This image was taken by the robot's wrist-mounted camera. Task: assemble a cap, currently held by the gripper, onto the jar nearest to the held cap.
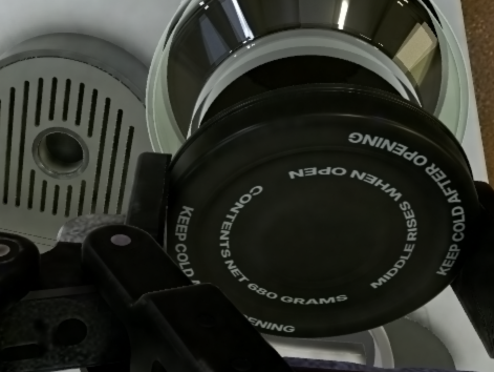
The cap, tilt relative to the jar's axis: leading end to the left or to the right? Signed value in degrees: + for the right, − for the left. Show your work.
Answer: Leading end at [313, 210]
10 mm back along its center line: [317, 244]
If it were straight, that would be at [314, 235]
The difference has a component of 2.2 px to the right
At about 4.88 px/mm, that's 2.2 / 4.88 = 0.5 mm
Its rear end leans asin(0.5 / 10) = 3° that way, so its leading end points to the left
So: -3

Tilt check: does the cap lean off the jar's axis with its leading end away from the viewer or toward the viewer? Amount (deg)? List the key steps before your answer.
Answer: Leading end at [313, 210]
10 mm back along its center line: [317, 244]
If it were straight, that would be at [314, 235]
The difference has a component of 10.1 px away from the viewer
At about 4.13 px/mm, that's 10.1 / 4.13 = 2.4 mm
Its rear end leans asin(2.4 / 10) = 14° that way, so its leading end points toward the viewer
So: Toward, 14°
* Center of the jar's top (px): [307, 165]
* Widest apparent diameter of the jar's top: 248 px
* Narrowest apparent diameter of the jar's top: 220 px
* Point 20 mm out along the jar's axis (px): [309, 205]
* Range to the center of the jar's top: 18.2 cm
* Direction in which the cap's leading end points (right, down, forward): [0.02, -0.64, 0.77]
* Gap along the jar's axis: 21.5 mm
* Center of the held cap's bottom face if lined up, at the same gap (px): [309, 209]
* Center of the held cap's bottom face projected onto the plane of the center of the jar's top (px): [310, 166]
